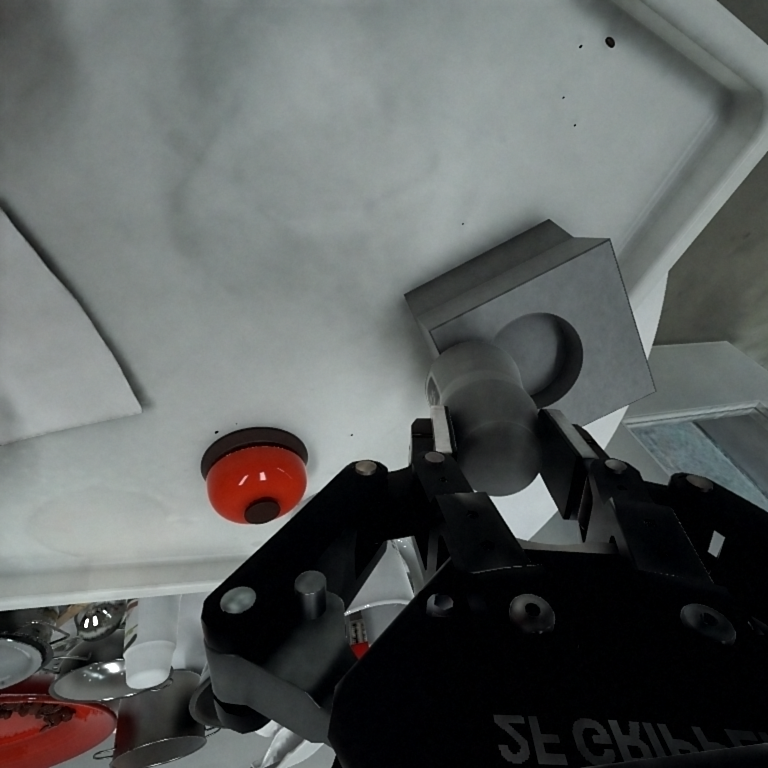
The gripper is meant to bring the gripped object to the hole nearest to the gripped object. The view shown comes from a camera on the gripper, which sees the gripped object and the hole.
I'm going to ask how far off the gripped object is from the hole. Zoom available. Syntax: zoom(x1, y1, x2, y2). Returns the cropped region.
zoom(320, 200, 650, 530)
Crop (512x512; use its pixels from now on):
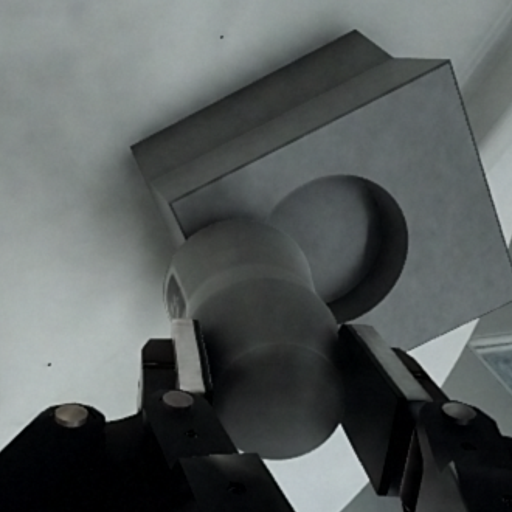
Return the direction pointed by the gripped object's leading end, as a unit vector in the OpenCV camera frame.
[0.05, -0.35, 0.93]
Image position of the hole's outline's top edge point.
(340, 174)
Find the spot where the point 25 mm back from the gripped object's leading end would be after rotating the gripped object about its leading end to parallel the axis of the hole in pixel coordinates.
(261, 320)
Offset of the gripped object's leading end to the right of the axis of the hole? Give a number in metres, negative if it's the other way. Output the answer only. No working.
-0.0307
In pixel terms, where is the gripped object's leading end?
(236, 290)
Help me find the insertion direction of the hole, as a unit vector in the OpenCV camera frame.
[-0.08, -0.32, 0.94]
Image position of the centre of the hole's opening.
(331, 253)
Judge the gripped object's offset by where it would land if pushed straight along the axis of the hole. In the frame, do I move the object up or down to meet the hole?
up
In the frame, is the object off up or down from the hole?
down
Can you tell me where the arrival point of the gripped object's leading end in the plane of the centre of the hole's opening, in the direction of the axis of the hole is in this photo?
(232, 285)
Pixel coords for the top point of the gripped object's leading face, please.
(242, 219)
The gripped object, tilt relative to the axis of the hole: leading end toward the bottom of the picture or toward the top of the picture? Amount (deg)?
2° up
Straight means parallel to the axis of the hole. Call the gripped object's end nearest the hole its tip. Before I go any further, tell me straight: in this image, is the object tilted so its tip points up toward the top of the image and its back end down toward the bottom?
Yes
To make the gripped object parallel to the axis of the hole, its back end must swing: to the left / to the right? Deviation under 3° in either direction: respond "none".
Right
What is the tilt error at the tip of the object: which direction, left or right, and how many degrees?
Right, 7°
